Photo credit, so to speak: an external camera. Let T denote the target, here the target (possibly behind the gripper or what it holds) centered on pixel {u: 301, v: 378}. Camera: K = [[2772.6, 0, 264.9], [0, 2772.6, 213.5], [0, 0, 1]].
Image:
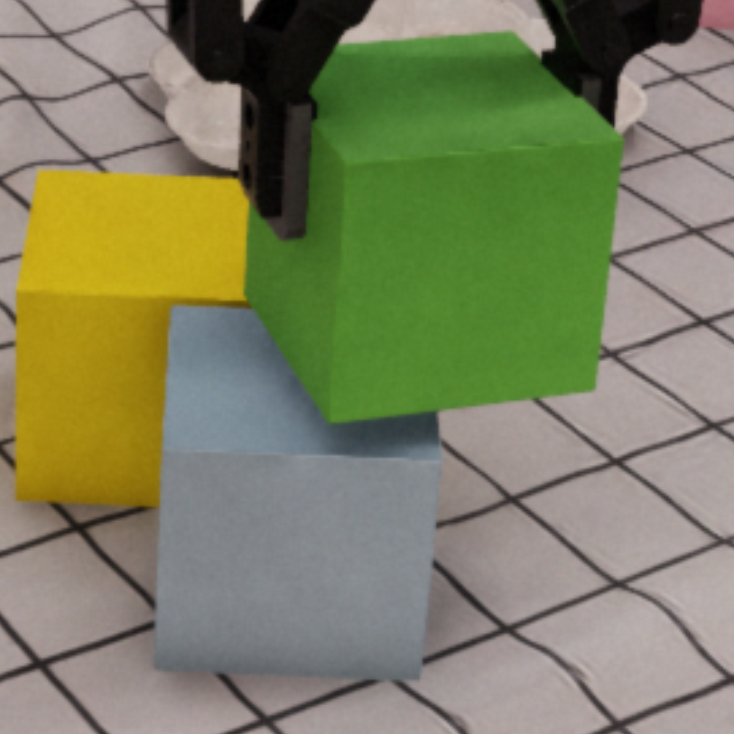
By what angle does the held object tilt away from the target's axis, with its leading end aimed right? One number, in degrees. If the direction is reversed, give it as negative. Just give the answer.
0
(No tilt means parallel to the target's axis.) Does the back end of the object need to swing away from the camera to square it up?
No
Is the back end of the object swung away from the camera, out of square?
Yes
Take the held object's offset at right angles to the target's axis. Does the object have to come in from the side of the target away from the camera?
Yes
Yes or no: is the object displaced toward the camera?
No
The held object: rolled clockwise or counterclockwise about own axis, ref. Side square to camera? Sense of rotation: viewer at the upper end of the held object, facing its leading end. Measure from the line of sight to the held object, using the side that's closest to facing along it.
Counterclockwise
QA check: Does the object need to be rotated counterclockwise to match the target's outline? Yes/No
No
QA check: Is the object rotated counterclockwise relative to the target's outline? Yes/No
Yes
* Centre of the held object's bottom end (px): (414, 343)
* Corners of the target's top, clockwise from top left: (170, 302), (430, 314), (443, 460), (159, 448)
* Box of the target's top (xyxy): [159, 302, 443, 460]
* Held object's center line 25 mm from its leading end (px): (421, 257)
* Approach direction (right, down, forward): [-0.05, 0.87, 0.48]
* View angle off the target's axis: 58 degrees
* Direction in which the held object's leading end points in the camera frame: [-0.05, 0.90, 0.43]
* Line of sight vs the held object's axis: 62 degrees
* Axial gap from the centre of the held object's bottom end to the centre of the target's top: 8.6 mm
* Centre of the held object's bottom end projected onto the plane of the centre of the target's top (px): (411, 372)
